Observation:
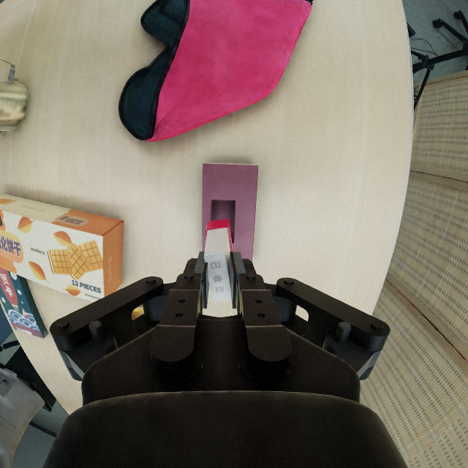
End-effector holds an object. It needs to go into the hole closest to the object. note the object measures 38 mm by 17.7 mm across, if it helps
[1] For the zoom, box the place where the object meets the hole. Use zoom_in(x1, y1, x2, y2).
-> zoom_in(140, 190, 280, 330)
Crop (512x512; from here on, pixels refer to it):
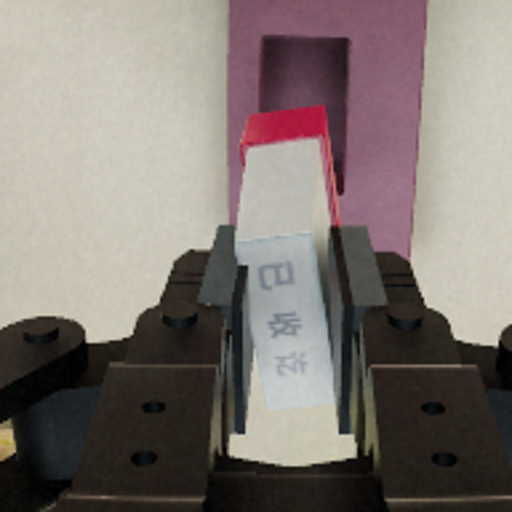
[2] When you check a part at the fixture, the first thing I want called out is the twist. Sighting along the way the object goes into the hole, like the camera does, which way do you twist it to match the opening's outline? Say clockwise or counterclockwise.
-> clockwise
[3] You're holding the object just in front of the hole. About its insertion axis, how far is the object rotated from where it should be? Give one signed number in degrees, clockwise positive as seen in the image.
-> -9°
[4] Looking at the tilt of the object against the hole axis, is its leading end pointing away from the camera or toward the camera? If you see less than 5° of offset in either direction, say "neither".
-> neither
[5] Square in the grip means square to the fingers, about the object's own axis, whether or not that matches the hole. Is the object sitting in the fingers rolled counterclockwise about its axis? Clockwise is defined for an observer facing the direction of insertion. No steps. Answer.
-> Yes
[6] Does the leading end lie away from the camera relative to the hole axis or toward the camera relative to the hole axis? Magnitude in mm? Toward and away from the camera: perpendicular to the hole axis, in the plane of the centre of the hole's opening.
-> Away, 7.2 mm
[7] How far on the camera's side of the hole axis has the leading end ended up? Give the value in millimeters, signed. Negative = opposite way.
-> -7.2
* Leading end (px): [297, 187]
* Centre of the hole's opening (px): [303, 117]
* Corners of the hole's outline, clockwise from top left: [260, 35], [350, 37], [344, 195], [258, 193]
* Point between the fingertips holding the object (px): [292, 290]
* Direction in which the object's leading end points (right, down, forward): [-0.03, -0.32, 0.95]
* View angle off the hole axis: 16°
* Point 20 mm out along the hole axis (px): [302, 140]
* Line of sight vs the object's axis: 21°
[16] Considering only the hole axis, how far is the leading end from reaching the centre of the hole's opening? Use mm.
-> Unclear at this size: roughly 25 to 49 mm. A closer look would help.
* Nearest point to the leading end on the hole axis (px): [301, 158]
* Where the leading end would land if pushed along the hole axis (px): [300, 143]
